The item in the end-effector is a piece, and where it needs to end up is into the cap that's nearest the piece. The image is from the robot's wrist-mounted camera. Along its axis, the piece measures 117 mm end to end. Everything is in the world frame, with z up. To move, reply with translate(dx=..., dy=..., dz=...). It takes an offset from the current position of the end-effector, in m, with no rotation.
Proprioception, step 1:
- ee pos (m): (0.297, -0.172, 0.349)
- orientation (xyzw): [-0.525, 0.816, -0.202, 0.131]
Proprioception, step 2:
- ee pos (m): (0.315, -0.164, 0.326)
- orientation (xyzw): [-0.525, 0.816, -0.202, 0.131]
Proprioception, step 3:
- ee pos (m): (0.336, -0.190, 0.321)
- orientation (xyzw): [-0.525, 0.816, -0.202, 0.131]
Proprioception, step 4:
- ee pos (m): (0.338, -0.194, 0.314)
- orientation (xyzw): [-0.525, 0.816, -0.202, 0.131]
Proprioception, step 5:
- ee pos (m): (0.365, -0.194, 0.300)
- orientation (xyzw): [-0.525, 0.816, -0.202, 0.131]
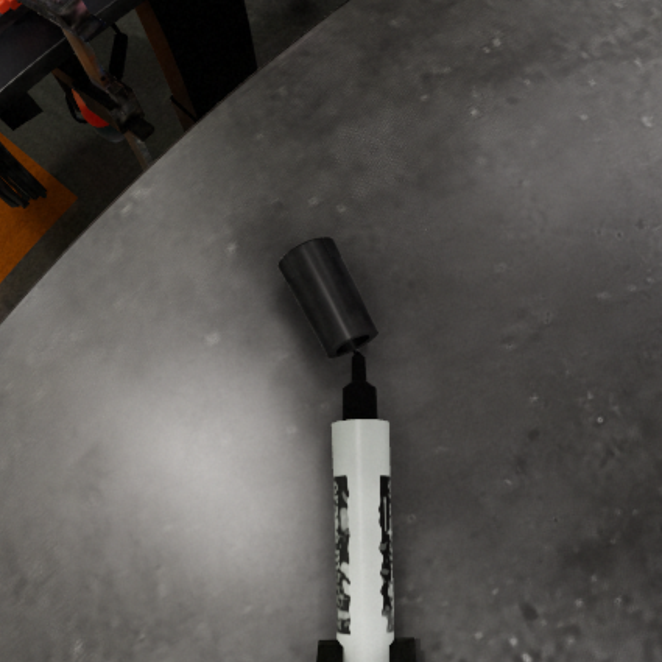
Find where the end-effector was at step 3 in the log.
(0.336, -0.190, 0.321)

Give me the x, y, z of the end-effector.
(0.365, -0.194, 0.300)

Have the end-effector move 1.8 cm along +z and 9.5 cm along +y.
translate(dx=0.000, dy=0.095, dz=0.018)
